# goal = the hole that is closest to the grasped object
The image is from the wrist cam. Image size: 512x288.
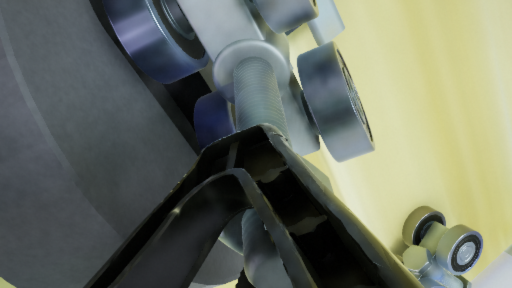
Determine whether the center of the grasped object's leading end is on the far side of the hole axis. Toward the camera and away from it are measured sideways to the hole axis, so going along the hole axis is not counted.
No

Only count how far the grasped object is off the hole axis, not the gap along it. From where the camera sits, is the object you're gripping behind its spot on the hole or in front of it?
In front

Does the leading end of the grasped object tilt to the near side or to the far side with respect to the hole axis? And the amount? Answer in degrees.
1° to the near side

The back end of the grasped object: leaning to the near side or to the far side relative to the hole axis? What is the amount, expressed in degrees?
1° to the far side

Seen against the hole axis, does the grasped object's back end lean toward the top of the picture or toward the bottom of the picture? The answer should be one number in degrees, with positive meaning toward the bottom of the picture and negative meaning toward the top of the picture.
1

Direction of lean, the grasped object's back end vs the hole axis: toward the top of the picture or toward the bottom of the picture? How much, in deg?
1° down
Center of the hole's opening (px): (174, 76)
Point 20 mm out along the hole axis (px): (231, 49)
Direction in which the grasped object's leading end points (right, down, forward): [-0.89, 0.34, 0.29]
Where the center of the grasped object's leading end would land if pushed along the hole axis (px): (180, 93)
